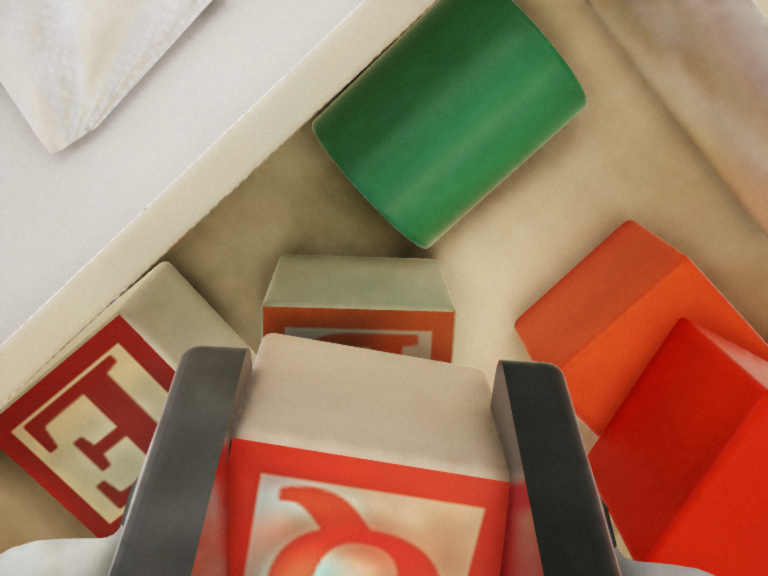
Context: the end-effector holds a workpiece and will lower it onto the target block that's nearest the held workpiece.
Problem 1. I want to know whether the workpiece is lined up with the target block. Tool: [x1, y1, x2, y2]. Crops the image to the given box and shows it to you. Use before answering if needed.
[110, 140, 540, 570]
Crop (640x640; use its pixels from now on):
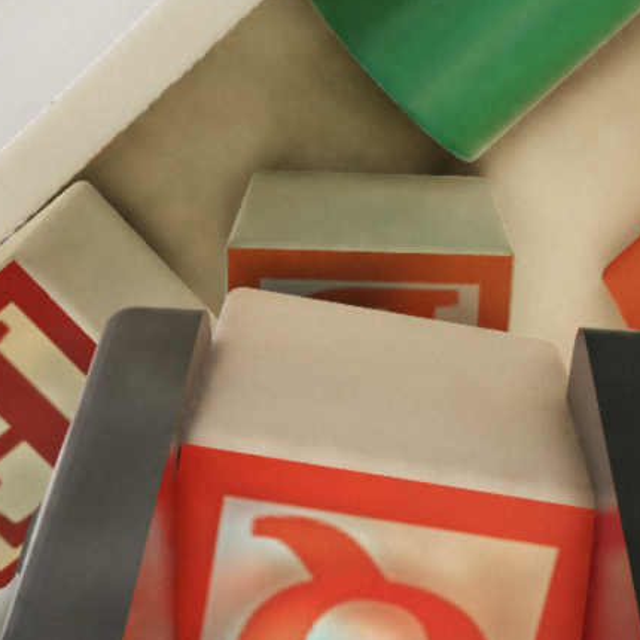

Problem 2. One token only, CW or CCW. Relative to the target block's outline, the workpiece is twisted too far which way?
CW

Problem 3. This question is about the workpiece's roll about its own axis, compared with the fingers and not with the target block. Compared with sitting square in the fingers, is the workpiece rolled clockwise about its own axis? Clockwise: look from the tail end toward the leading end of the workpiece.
Yes

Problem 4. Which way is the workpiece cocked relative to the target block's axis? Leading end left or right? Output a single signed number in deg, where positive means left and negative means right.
-0.1

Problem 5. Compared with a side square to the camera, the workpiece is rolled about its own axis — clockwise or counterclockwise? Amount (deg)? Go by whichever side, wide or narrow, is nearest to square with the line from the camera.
9.4° clockwise
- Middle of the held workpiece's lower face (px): [366, 460]
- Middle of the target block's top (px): [366, 382]
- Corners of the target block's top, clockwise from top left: [222, 242], [518, 251], [500, 511], [224, 505]
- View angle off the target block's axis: 24.8°
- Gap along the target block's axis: 16 mm
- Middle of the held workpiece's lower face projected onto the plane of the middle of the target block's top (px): [367, 385]
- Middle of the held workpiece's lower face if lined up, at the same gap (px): [365, 457]
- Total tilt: 0.3°
